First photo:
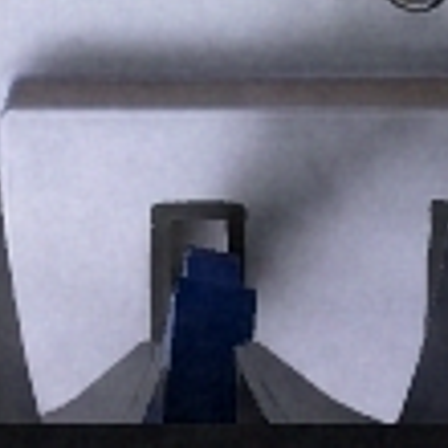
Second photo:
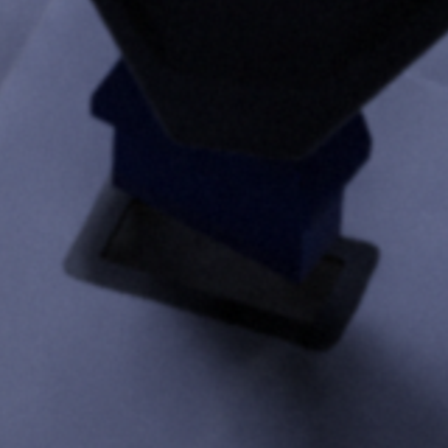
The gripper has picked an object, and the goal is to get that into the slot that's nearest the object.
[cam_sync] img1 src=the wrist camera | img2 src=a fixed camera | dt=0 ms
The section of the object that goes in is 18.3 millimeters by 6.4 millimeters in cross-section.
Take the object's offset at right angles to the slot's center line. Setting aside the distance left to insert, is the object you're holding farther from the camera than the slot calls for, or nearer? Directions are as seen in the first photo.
Nearer

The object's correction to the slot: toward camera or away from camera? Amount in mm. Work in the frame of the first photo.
Away from camera, 0.6 mm.

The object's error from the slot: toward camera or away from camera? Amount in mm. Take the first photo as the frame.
Toward camera, 0.6 mm.

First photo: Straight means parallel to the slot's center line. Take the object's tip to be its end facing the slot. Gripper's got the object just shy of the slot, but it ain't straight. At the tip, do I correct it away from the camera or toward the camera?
Toward

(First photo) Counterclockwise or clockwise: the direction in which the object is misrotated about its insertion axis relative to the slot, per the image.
clockwise

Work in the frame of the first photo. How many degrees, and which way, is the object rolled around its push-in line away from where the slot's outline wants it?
10° clockwise.

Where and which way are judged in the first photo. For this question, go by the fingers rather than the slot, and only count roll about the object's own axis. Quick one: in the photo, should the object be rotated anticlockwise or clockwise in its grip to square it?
It should be rotated anticlockwise in its grip.

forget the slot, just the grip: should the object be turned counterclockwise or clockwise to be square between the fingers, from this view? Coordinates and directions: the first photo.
counterclockwise

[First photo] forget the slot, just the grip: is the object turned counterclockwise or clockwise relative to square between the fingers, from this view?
clockwise
